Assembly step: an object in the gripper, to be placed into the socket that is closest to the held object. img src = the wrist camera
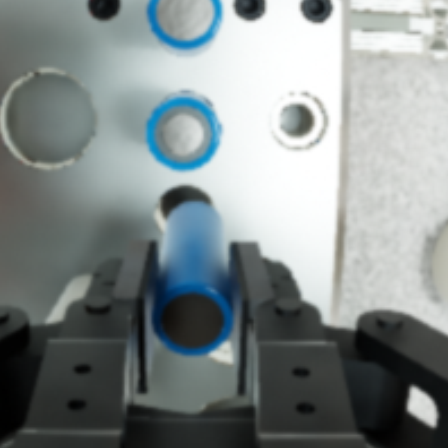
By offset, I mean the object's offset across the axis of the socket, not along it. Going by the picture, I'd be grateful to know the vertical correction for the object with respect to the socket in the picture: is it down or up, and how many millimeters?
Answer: Up, 2.8 mm
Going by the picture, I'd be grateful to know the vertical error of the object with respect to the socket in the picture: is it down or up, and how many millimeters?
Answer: Down, 2.8 mm
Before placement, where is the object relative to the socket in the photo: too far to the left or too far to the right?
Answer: It's too far to the right.
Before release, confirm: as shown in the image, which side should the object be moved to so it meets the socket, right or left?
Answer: Left
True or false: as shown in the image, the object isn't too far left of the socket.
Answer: True
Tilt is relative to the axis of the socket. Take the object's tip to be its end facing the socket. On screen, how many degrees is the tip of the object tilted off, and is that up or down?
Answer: 5.9°, up
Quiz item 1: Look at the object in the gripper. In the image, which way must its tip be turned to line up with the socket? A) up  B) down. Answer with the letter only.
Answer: B
